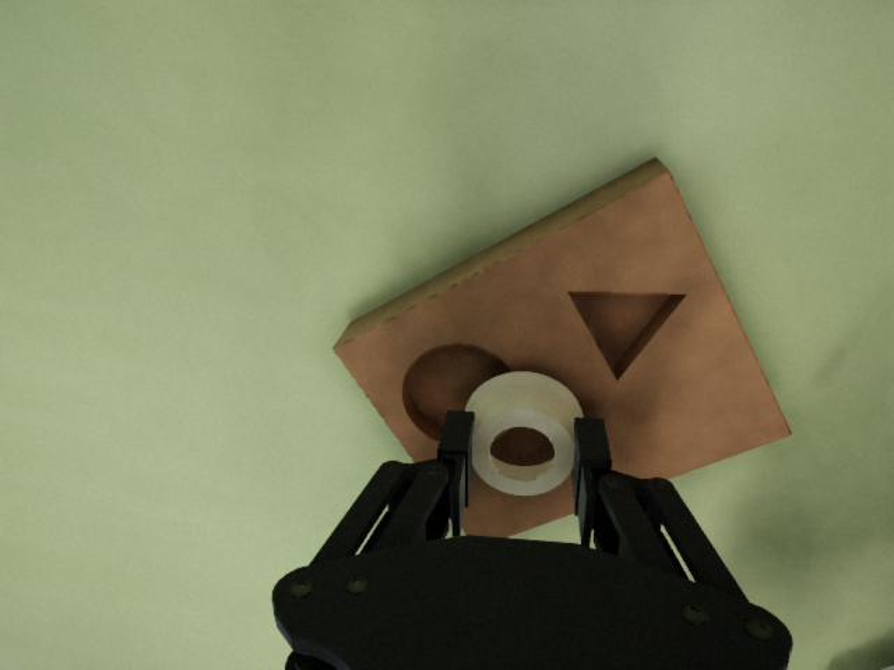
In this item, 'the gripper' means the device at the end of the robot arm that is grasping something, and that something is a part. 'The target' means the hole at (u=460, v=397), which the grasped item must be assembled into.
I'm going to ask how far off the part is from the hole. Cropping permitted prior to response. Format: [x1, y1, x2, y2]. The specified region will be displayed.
[250, 250, 630, 630]
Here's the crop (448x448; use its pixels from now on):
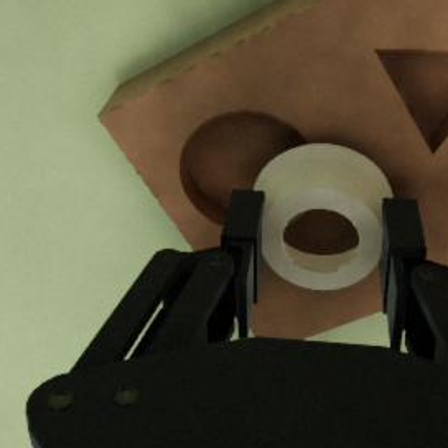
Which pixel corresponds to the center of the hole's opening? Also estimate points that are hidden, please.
[248, 174]
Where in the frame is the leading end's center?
[321, 204]
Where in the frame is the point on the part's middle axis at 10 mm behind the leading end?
[321, 227]
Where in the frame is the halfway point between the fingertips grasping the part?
[321, 227]
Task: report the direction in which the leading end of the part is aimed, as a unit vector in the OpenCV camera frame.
[0.13, -0.43, 0.90]
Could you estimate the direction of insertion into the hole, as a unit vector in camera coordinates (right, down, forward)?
[0.14, -0.42, 0.90]
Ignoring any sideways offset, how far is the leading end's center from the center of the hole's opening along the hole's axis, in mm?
6.4 mm
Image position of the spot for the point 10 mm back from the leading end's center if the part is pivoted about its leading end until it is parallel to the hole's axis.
[320, 227]
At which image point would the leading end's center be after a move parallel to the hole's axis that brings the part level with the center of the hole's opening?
[322, 191]
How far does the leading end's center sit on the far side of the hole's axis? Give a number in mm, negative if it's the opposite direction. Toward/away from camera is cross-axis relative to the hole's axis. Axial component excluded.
1.8
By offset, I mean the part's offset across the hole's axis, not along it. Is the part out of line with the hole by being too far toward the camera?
No
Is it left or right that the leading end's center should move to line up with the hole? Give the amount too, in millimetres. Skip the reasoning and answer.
19.8 mm left
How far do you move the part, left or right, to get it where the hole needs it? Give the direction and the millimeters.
19.8 mm left
